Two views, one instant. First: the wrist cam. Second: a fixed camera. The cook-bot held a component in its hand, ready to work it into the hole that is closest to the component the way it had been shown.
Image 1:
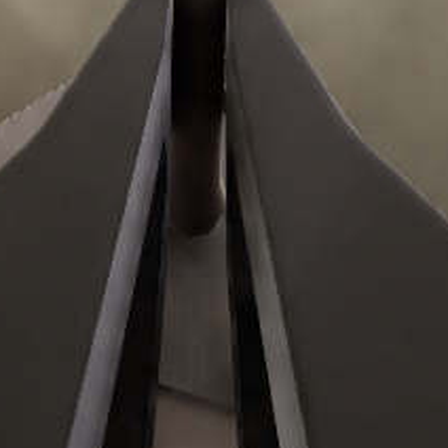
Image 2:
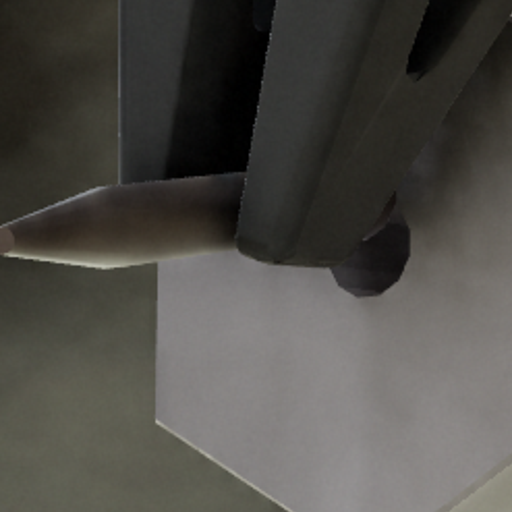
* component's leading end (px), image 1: [193, 214]
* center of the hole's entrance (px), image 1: [186, 205]
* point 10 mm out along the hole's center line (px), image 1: [213, 140]
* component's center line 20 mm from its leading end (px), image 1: [198, 58]
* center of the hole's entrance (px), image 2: [368, 247]
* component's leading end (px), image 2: [361, 195]
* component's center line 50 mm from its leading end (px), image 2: [37, 234]
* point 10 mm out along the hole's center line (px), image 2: [291, 235]
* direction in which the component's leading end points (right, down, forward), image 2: [0.22, 0.06, 0.97]
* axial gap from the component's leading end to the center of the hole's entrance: 3.3 mm
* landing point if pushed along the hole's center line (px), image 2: [385, 199]
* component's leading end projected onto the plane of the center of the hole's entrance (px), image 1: [184, 235]
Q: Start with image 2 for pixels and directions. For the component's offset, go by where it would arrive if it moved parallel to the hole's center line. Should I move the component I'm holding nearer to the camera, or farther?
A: I should move it farther.
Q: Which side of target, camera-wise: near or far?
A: Near.
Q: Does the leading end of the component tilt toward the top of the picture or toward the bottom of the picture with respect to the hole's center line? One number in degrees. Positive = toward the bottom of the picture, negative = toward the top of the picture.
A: -7
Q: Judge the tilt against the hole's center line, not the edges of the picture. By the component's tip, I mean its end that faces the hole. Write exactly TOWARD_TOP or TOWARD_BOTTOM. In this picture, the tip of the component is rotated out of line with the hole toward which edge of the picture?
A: TOWARD_TOP
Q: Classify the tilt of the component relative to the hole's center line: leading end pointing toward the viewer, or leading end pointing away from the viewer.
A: away
